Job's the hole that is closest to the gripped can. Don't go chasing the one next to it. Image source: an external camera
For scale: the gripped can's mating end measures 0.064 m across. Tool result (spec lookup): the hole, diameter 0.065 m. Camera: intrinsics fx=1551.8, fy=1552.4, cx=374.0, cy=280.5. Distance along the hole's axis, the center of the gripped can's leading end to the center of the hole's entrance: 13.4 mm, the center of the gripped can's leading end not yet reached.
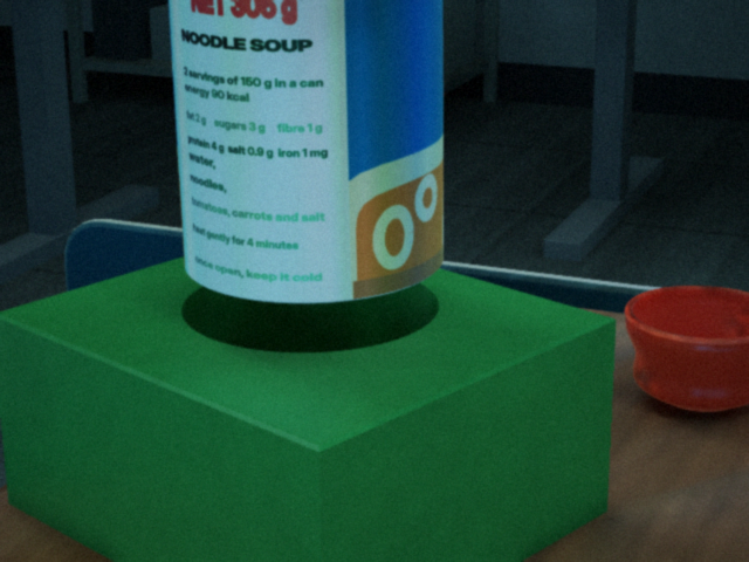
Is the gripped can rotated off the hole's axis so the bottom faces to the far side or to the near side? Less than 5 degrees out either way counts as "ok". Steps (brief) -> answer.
Bottom at (314, 259)
50 mm back along its center line: (307, 59)
If it were straight, that would be at (310, 59)
The difference has a component of 0.2 px to the near side
At about 0.81 px/mm, that's 0.2 / 0.81 = 0.2 mm
Its upper end leans asin(0.2 / 50) = 0° that way
So: ok

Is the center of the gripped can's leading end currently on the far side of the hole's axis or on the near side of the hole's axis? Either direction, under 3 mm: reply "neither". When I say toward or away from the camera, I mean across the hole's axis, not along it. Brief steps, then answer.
Bottom at (314, 259), hole at (310, 305)
Gap along the axis ≈ 13.4 mm
Pushed straight in, it lands at (315, 310)
Its miss has a component of 5.5 px to the near side
Scale that way ≈ 1.36 px/mm
Offset = 5.5 / 1.36 = 4.0 mm
So: Near side

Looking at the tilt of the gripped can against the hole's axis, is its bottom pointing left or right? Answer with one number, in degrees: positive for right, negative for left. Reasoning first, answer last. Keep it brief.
Bottom at (314, 259)
50 mm back along its center line: (307, 59)
If it were straight, that would be at (310, 59)
The difference has a component of 2.2 px left
At about 4.22 px/mm, that's 2.2 / 4.22 = 0.5 mm
Its upper end leans asin(0.5 / 50) = 1° that way, so its bottom points right
So: +1

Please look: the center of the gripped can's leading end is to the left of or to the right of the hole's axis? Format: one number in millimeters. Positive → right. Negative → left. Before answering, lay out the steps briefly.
Bottom at (314, 259), hole at (310, 305)
Gap along the axis ≈ 13.4 mm
Pushed straight in, it lands at (315, 310)
Its miss has a component of 4.7 px right
Scale that way ≈ 3.97 px/mm
Offset = 4.7 / 3.97 = 1.2 mm
So: +1.2

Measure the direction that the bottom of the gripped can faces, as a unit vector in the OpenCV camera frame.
[0.02, 0.94, 0.33]

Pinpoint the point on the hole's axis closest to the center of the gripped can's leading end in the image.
(309, 254)
